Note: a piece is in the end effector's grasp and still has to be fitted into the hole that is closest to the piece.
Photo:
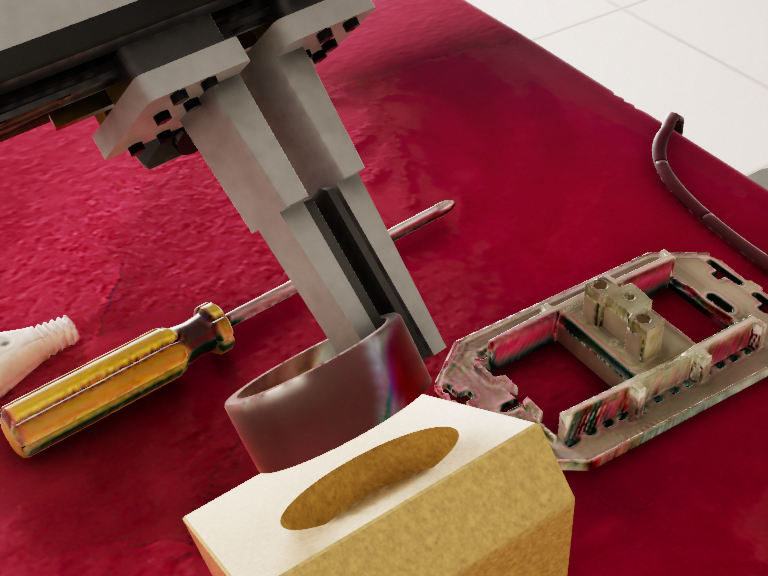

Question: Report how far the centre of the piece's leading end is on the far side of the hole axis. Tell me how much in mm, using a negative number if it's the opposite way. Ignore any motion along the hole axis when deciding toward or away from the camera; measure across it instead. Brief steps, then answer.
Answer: Leading end at x=345, y=423, hole at x=369, y=476
Gap along the axis ≈ 14.3 mm
Pushed straight in, it lands at x=372, y=478
Its miss has a component of 3.1 px to the near side
Scale that way ≈ 1.18 px/mm
Offset = 3.1 / 1.18 = 2.6 mm
=> -2.6

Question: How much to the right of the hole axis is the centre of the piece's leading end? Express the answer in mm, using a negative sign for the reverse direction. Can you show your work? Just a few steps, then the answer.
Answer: Leading end at x=345, y=423, hole at x=369, y=476
Gap along the axis ≈ 14.3 mm
Pushed straight in, it lands at x=372, y=478
Its miss has a component of 2.0 px right
Scale that way ≈ 4.33 px/mm
Offset = 2.0 / 4.33 = 0.5 mm
=> +0.5

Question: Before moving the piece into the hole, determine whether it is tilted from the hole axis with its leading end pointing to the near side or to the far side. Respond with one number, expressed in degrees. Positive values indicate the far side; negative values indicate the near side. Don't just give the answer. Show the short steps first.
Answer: If it were straight, the piece would be seen about 77° from end-on
It's seen about 80° from end-on
Its tail end leans 80 - 77 = 3° to the far side, so its leading end points to the near side
=> -3
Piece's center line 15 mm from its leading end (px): x=315, y=365
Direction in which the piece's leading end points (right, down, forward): [0.45, 0.89, 0.09]
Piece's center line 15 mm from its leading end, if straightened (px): x=316, y=365
